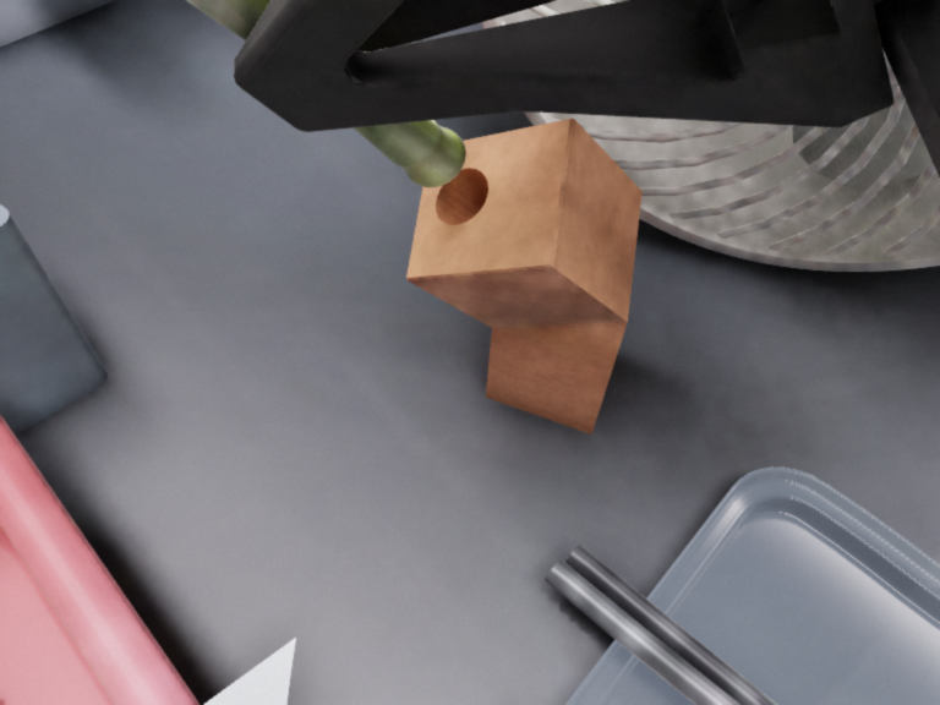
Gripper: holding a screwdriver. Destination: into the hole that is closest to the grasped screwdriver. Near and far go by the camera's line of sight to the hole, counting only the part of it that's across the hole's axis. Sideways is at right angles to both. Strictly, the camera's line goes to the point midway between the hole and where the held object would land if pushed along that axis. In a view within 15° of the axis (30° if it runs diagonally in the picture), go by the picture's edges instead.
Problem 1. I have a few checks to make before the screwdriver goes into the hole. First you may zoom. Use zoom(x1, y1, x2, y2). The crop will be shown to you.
zoom(340, 90, 570, 320)
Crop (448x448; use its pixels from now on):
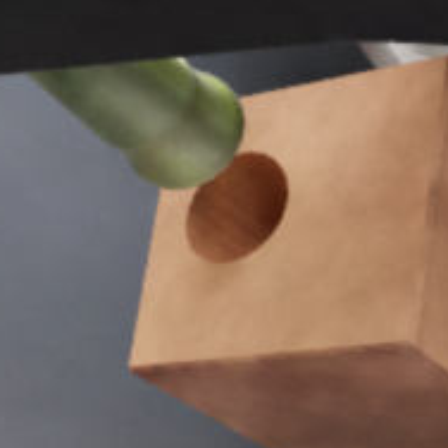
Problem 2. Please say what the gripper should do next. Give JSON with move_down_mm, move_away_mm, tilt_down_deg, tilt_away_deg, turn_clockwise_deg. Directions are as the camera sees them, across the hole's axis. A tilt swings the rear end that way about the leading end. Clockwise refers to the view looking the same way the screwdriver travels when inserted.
{"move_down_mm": 2.8, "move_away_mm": 3.2, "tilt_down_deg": 1, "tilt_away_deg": 2, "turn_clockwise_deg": 0}
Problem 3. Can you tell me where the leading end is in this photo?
[200, 143]
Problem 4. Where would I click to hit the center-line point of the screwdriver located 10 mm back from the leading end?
[133, 88]
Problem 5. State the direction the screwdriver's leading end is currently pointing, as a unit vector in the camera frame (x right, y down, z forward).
[0.54, 0.28, 0.80]
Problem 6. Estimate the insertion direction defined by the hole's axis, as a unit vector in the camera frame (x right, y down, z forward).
[0.57, 0.28, 0.77]
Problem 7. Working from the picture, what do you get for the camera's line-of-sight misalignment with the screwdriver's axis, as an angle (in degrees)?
46
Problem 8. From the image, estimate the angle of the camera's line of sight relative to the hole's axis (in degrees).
45
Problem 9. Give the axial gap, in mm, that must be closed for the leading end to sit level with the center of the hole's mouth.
12 mm
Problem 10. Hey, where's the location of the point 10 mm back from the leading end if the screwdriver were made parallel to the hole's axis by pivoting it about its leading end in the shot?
[130, 88]
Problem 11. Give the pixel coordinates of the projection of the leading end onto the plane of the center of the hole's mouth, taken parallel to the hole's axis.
[272, 199]
